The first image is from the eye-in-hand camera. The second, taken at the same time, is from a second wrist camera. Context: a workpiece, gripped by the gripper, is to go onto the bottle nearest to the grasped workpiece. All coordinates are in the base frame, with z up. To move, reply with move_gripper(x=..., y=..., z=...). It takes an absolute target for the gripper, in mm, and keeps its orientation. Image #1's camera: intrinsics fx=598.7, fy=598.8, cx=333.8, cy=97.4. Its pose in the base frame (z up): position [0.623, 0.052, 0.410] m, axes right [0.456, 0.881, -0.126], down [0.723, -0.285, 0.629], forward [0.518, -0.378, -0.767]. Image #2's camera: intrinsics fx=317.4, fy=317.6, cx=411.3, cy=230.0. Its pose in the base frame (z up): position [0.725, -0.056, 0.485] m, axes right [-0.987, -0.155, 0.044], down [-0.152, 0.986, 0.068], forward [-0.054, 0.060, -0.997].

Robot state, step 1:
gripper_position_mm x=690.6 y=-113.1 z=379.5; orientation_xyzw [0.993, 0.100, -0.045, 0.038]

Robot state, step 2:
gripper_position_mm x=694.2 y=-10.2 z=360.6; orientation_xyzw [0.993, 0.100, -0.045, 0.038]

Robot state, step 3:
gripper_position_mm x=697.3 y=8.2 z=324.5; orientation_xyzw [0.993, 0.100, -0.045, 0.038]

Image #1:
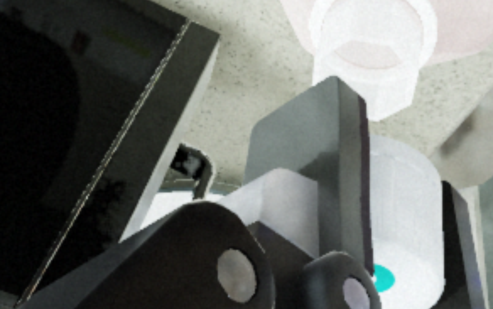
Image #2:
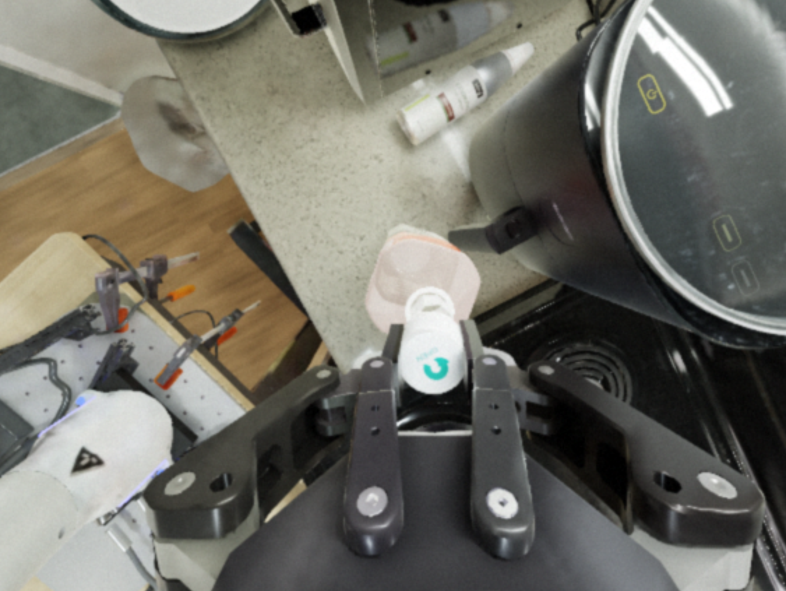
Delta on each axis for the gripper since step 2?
x=3.1 y=18.4 z=-36.1

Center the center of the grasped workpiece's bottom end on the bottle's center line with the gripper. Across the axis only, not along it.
move_gripper(x=693.2, y=8.2, z=324.5)
